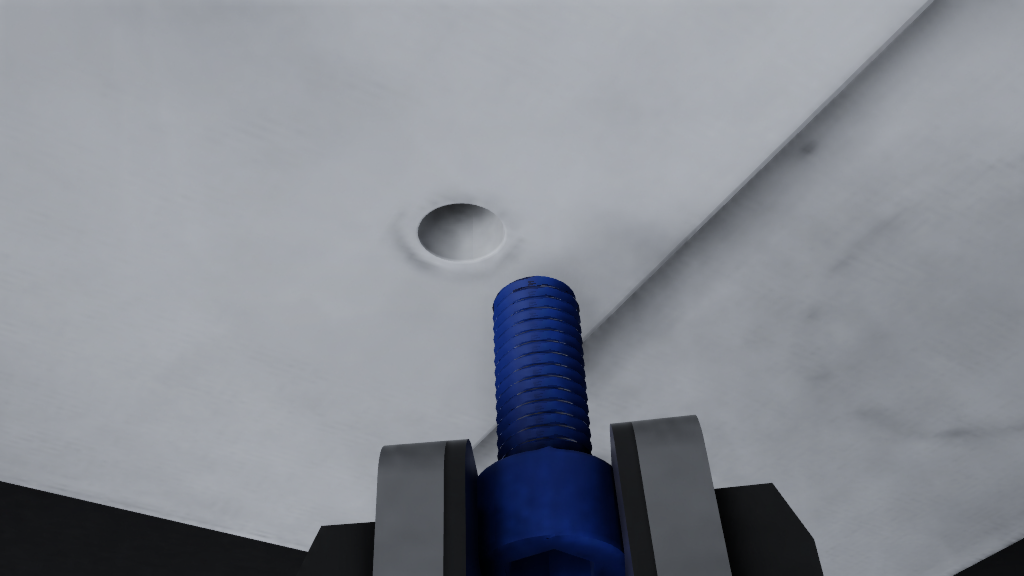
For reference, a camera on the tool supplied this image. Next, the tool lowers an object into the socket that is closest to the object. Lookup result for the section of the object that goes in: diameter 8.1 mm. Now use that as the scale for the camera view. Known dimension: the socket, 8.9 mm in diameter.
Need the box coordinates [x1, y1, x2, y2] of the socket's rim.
[419, 205, 504, 262]
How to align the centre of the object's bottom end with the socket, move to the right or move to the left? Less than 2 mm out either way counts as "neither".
Left
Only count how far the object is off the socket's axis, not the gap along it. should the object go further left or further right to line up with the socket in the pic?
further left
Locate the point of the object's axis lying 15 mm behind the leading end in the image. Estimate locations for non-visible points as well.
x=543, y=437
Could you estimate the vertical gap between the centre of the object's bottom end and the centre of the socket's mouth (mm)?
13.6
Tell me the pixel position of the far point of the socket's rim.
x=462, y=262
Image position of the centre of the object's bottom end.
x=535, y=304
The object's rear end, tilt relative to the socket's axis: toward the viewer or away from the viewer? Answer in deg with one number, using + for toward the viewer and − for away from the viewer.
1
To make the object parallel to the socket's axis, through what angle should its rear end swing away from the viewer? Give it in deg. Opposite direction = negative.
1
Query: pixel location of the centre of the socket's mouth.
x=461, y=234
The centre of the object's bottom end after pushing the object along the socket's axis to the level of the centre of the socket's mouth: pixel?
x=531, y=201
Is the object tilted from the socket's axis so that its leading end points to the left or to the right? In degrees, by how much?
1° left
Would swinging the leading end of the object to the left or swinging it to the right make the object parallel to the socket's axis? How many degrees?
1° right
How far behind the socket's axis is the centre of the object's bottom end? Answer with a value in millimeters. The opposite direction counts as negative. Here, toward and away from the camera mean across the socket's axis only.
-4.9
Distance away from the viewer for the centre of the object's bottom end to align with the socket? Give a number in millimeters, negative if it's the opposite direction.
4.9
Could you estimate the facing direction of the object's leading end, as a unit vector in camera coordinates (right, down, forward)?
[-0.03, -0.76, 0.65]
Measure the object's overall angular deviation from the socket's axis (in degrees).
1
